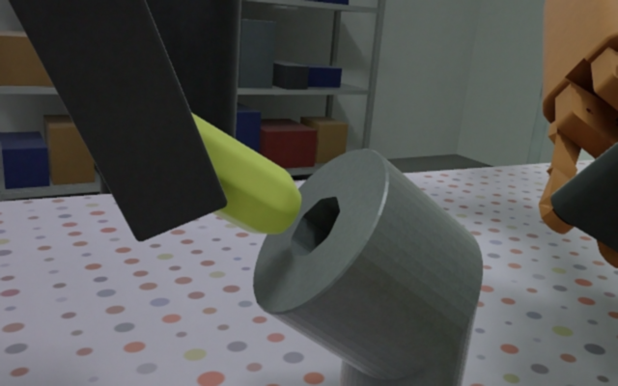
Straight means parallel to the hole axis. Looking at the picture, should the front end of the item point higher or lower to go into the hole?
lower
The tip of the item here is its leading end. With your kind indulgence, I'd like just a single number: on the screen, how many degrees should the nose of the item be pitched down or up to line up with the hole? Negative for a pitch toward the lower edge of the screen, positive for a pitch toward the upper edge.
-6°
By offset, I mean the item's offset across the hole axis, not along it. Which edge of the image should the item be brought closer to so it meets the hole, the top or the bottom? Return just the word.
top
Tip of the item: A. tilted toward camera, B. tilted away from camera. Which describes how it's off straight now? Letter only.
B
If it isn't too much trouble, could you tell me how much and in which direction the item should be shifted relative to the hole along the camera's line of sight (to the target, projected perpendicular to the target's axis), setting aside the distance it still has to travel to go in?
1 mm toward the camera
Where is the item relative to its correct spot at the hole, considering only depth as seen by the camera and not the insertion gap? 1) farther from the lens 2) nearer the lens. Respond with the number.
1
